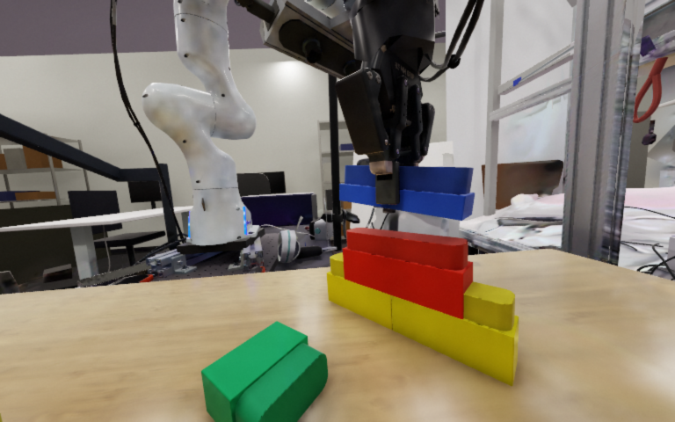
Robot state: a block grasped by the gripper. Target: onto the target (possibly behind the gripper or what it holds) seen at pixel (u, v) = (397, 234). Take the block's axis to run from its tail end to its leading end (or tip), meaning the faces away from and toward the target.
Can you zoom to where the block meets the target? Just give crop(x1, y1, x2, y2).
crop(300, 70, 520, 290)
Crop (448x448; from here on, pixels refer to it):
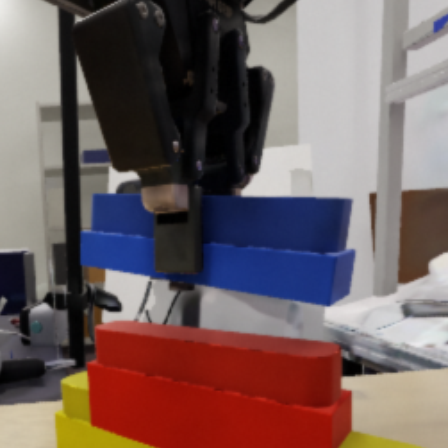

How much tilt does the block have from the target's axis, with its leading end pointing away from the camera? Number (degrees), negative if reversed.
4

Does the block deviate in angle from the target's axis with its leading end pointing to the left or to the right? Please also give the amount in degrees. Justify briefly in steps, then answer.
Leading end at (194, 277)
10 mm back along its center line: (196, 257)
If it were straight, that would be at (194, 257)
The difference has a component of 2.2 px to the right
At about 2.12 px/mm, that's 2.2 / 2.12 = 1.0 mm
Its tail end leans asin(1.0 / 10) = 6° that way, so its leading end points to the left
Answer: left, 6 deg

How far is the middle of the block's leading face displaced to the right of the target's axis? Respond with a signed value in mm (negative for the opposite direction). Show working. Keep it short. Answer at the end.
Leading end at (194, 277), target at (197, 334)
Gap along the axis ≈ 28.5 mm
Pushed straight on, it lands at (196, 334)
Its miss has a component of 1.1 px to the left
Scale that way ≈ 2.07 px/mm
Offset = 1.1 / 2.07 = 0.5 mm
Answer: -0.5

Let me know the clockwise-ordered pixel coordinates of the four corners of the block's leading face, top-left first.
(79, 264), (114, 259), (350, 294), (329, 306)

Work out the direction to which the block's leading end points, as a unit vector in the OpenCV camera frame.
[-0.02, 0.98, 0.21]

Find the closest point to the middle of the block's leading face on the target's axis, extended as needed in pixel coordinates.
(196, 277)
